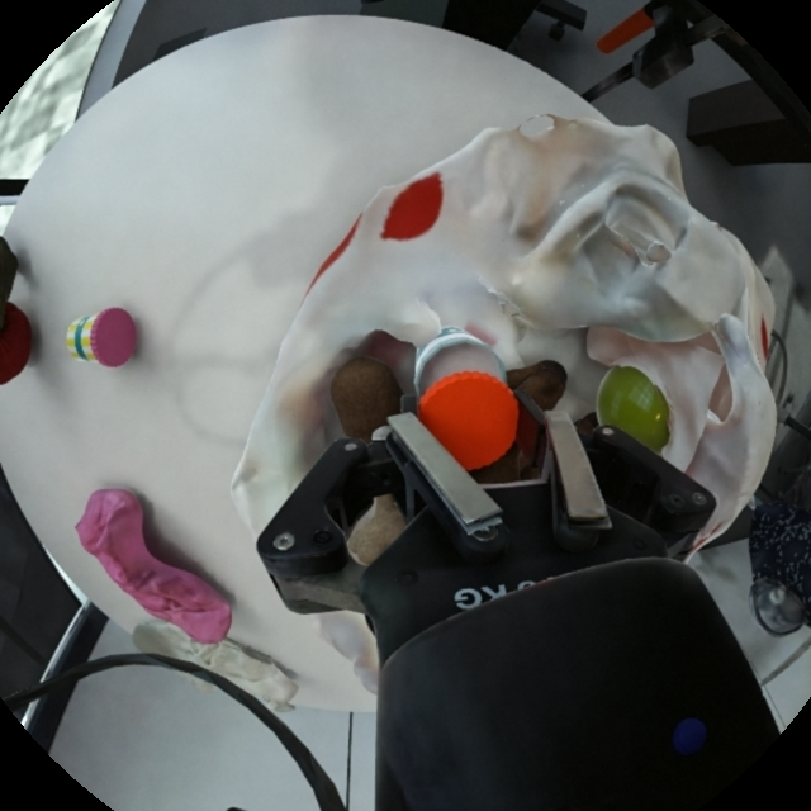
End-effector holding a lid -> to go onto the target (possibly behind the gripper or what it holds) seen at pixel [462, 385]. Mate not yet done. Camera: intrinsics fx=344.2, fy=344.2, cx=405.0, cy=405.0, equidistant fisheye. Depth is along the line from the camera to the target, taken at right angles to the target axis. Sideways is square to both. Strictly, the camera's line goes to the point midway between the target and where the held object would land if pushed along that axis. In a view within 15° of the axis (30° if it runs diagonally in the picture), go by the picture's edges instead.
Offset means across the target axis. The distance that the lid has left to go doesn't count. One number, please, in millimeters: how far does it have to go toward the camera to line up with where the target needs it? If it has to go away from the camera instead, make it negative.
+15.7 mm
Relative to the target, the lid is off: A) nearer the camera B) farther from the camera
B
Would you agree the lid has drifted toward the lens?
No
